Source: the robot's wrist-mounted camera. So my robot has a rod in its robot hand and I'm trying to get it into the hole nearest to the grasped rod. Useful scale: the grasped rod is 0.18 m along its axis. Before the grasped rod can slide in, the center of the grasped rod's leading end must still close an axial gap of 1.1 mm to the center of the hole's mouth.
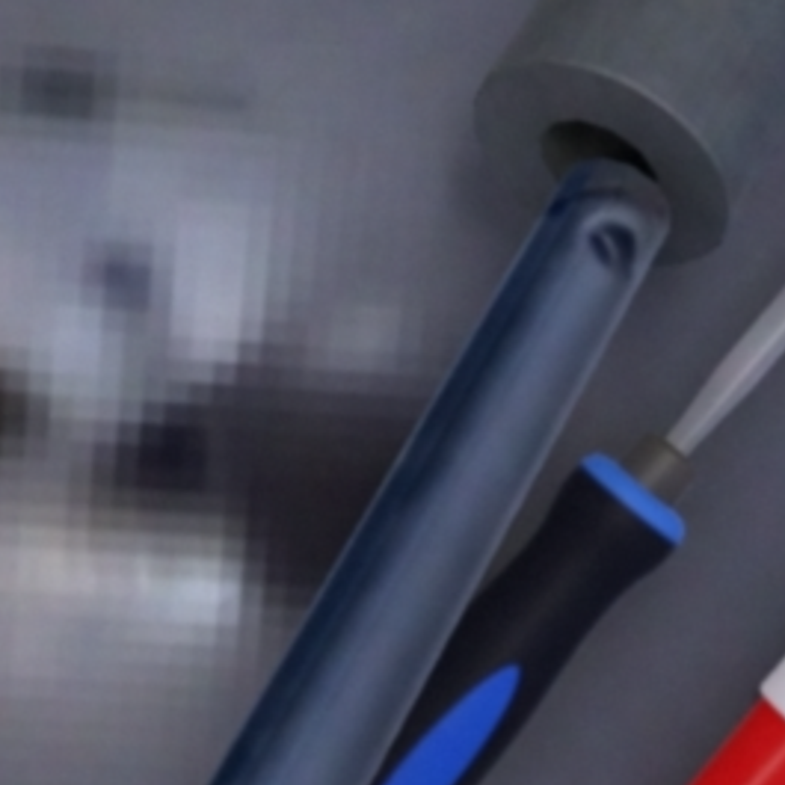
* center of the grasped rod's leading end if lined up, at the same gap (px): (594, 174)
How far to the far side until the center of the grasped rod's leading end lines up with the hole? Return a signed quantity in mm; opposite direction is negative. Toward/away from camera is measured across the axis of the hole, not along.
-2.7
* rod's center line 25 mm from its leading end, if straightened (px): (520, 357)
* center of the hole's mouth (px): (598, 168)
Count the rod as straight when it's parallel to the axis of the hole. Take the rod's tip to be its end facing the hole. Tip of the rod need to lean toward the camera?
Yes
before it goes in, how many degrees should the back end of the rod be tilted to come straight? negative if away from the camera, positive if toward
-7°
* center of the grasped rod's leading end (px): (615, 202)
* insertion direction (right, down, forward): [0.49, -0.76, 0.43]
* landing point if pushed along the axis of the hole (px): (619, 196)
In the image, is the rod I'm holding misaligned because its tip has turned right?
No
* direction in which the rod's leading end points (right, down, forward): [0.44, -0.72, 0.54]
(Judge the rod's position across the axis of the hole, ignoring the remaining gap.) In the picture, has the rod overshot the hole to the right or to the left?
It has overshot to the right.
